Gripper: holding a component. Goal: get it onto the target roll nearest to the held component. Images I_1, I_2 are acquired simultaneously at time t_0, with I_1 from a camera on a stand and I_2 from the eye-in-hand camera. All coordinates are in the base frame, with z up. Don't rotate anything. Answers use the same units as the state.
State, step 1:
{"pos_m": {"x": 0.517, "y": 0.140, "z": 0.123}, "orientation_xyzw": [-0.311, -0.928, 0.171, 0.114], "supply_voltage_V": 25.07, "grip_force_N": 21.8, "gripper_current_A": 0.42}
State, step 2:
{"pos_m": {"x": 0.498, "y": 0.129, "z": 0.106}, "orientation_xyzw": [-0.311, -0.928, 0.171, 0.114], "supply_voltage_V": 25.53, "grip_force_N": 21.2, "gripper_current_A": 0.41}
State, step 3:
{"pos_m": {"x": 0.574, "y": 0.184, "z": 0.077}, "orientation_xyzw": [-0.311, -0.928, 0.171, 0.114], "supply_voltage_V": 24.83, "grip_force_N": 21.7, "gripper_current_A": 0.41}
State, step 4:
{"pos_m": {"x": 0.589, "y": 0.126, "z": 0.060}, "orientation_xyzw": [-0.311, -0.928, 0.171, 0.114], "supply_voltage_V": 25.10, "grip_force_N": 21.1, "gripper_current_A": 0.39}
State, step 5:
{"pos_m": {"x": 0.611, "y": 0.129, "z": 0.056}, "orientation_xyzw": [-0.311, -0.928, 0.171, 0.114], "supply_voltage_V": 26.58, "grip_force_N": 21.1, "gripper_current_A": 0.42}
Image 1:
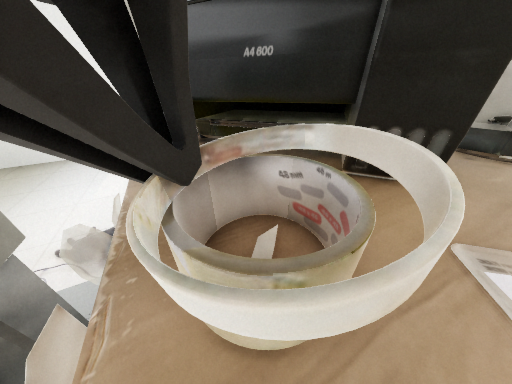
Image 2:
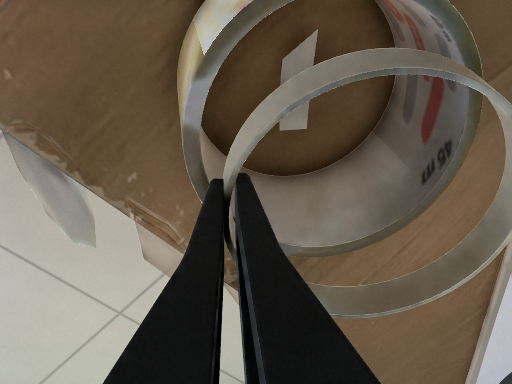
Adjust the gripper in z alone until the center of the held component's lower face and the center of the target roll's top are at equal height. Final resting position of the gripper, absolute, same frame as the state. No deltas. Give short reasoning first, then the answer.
Now at {"x": 0.611, "y": 0.129, "z": 0.056}
Move by {"x": 0.000, "y": 0.000, "z": -0.007}
x: 0.611 + 0.000 = 0.611
y: 0.129 + 0.000 = 0.129
z: 0.056 - 0.007 = 0.049
=> {"x": 0.611, "y": 0.129, "z": 0.049}
